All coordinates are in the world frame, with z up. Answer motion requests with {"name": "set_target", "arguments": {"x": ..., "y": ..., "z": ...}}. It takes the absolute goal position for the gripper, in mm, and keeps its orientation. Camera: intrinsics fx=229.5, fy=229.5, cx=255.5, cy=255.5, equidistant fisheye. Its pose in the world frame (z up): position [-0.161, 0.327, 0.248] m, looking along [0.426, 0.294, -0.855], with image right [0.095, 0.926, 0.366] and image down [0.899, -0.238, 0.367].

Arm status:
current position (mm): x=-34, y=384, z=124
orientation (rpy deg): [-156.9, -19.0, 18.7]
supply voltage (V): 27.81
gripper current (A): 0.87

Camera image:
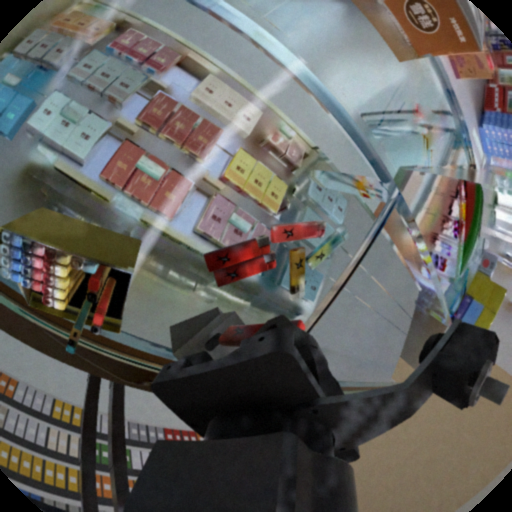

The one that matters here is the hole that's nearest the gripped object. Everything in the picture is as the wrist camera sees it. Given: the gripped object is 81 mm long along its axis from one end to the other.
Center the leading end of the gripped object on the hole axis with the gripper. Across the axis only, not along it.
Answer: {"name": "set_target", "arguments": {"x": -29, "y": 382, "z": 129}}
